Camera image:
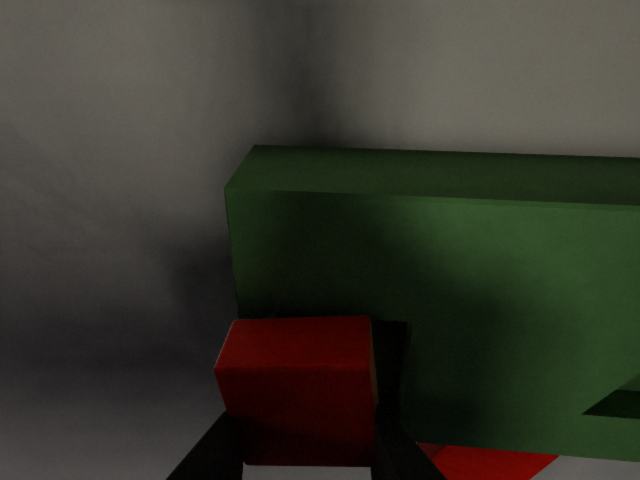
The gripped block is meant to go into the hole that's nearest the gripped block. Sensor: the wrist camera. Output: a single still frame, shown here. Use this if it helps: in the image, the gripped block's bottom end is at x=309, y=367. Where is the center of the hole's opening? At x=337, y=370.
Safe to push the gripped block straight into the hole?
Not yet. Twist the gripped block 8° clockwise, as seen from its back end. Move the gripped block 6.9 mm right and 3.9 mm away from the camera. Then push it straight in.
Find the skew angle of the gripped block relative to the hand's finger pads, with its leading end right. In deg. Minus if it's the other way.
8
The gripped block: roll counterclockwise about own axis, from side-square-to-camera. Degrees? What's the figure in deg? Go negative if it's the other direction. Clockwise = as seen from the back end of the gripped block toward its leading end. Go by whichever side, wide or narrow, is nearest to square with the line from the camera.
15
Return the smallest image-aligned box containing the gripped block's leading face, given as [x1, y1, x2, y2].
[231, 313, 380, 412]
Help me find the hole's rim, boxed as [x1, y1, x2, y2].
[266, 312, 413, 422]
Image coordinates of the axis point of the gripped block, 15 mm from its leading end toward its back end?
x=300, y=419
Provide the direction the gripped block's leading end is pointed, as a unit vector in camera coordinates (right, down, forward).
[0.10, -0.50, 0.86]
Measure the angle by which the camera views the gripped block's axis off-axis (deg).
46°
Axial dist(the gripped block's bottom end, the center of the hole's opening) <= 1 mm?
No
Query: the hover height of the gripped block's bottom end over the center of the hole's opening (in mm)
4.1 mm
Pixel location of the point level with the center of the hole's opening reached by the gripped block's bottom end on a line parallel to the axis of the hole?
x=311, y=355
